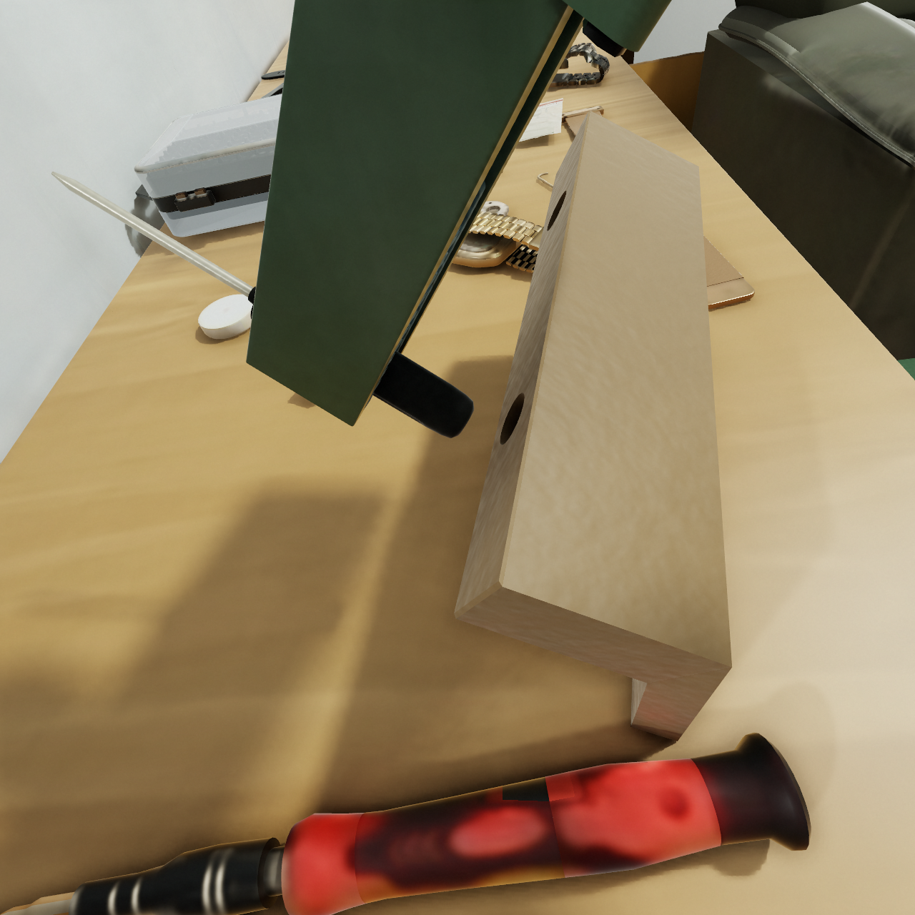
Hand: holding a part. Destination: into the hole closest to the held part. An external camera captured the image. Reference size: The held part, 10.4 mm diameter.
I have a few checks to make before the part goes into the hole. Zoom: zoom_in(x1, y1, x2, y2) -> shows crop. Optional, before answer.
zoom_in(320, 300, 570, 550)
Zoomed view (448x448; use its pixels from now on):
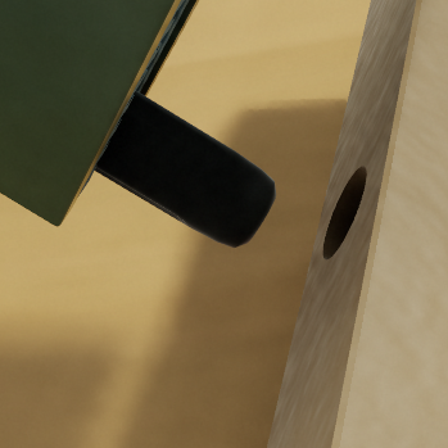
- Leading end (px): (261, 218)
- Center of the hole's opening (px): (344, 212)
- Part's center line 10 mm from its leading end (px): (188, 174)
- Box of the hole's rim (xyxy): [322, 166, 366, 259]
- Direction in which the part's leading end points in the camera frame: [0.85, 0.51, 0.13]
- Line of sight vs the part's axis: 84°
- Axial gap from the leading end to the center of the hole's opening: 7 mm
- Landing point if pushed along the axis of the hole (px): (315, 240)
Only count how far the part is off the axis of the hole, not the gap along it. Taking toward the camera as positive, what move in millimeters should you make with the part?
9 mm
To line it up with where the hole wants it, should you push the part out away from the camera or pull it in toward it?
Pull in
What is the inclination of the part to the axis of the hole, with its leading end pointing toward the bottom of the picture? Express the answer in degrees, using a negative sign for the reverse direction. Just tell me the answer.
9
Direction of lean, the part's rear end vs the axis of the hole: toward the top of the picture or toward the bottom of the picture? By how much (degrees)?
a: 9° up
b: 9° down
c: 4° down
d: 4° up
a
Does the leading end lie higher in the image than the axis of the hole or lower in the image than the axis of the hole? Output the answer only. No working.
Lower
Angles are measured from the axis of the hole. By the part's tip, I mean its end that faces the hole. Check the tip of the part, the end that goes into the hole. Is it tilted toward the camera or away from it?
Toward the camera
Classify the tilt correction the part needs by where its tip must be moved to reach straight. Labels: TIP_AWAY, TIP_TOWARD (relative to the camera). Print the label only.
TIP_AWAY
